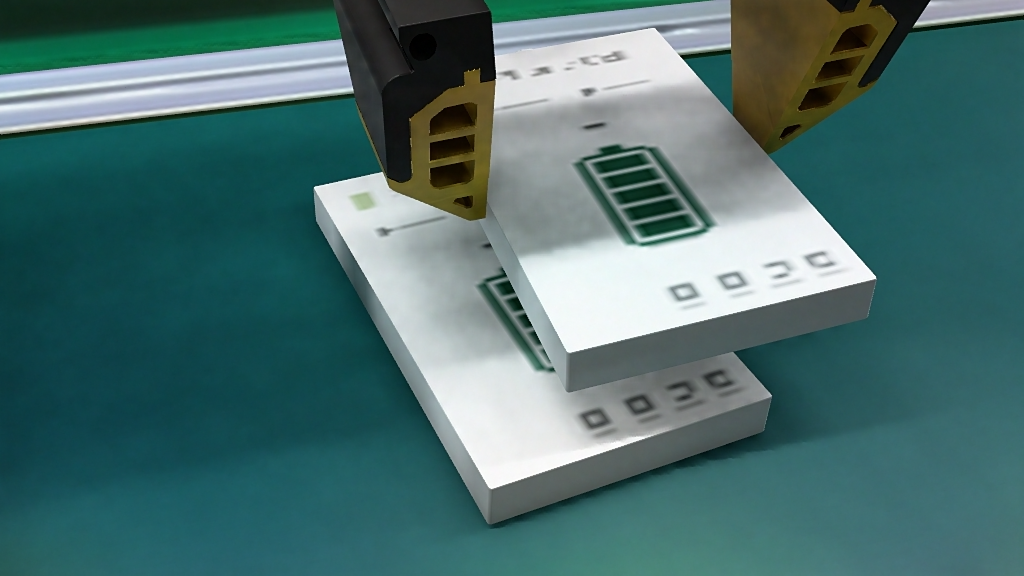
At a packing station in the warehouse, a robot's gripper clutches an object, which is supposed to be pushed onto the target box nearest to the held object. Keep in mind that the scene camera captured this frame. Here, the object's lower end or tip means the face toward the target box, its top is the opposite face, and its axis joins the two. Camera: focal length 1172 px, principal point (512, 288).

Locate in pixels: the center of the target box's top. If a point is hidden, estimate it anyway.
(520, 280)

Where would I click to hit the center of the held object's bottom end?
(616, 199)

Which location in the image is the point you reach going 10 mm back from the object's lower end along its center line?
(618, 169)

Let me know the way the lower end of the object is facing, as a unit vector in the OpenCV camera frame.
[0.02, 0.76, 0.65]

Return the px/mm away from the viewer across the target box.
2.2

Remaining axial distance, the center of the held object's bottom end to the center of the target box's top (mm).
19.6 mm

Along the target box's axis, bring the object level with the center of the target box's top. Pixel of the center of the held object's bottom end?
(610, 256)

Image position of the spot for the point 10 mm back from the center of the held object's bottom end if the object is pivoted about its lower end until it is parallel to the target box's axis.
(620, 169)

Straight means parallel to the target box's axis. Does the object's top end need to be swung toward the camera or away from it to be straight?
The top end needs to be swung away from the camera.

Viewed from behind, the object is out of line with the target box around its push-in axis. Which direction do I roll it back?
Counterclockwise

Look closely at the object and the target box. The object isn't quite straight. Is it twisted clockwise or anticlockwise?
clockwise

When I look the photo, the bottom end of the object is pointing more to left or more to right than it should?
right

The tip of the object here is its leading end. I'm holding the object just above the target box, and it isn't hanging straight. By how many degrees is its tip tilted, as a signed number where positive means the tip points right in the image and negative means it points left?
3°

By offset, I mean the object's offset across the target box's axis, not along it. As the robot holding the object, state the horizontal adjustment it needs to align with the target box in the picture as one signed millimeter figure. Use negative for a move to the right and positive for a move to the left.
+24.8 mm

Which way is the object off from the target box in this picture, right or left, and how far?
Right, 24.8 mm

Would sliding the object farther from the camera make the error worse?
Yes

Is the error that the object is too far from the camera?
Yes
